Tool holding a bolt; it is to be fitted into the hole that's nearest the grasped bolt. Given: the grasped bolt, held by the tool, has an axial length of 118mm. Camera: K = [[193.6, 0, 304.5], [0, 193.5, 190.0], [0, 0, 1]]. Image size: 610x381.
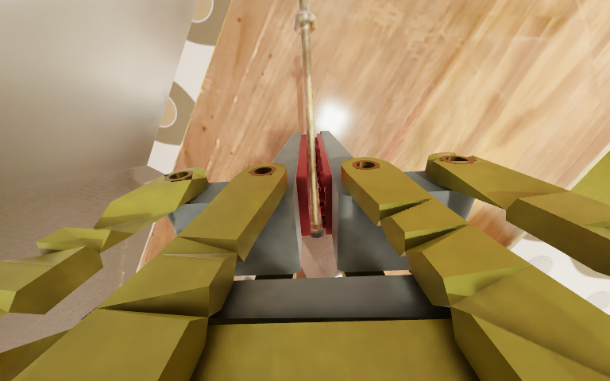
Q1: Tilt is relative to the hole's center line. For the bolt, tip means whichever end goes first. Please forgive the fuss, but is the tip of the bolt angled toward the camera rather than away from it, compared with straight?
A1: Yes
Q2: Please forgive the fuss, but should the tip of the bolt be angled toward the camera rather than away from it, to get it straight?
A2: No
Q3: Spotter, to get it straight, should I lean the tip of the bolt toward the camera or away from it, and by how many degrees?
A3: Away from the camera, 11°
